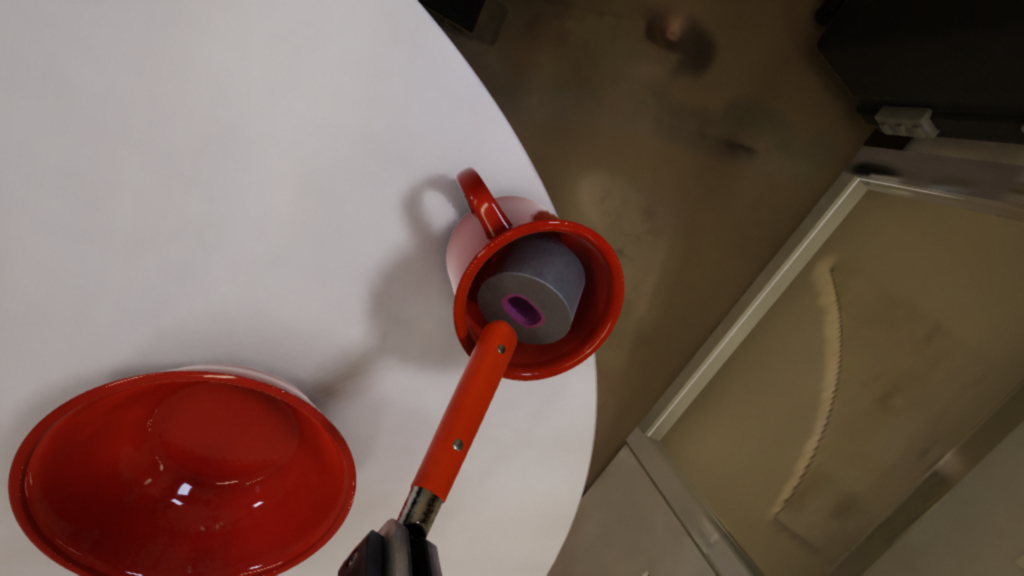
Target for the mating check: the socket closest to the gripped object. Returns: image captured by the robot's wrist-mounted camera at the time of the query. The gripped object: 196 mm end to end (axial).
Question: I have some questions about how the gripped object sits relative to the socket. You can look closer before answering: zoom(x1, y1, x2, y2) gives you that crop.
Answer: zoom(430, 260, 600, 430)
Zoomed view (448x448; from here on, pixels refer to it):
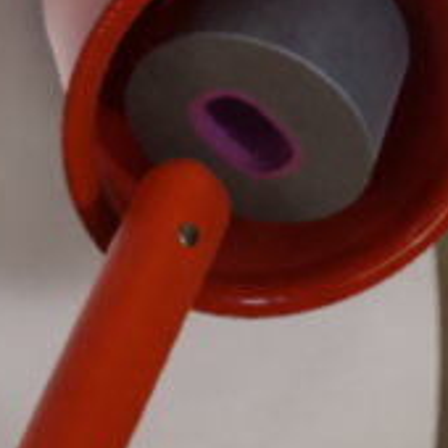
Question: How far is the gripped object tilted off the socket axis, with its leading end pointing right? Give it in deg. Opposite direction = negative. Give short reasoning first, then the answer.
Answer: Leading end at (199, 171)
50 mm back along its center line: (97, 392)
If it were straight, that would be at (95, 390)
The difference has a component of 2.2 px right
At about 6.13 px/mm, that's 2.2 / 6.13 = 0.4 mm
Its rear end leans asin(0.4 / 50) = 0° that way
Answer: 0
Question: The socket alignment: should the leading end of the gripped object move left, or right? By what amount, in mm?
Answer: 5.1 mm right
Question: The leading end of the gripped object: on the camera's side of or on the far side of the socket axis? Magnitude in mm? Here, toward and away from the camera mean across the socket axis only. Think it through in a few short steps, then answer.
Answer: Leading end at (199, 171), socket at (244, 135)
Gap along the axis ≈ 14.6 mm
Pushed straight in, it lands at (224, 119)
Its miss has a component of 6.1 px towards the camera
Scale that way ≈ 3.25 px/mm
Offset = 6.1 / 3.25 = 1.9 mm
Answer: 1.9 mm to the camera's side
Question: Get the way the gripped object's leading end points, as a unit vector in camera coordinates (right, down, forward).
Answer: [0.32, -0.67, 0.67]
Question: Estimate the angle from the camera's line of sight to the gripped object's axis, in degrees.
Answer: 53
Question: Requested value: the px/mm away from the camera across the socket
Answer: 3.2
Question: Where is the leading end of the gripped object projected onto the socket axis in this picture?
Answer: (220, 187)
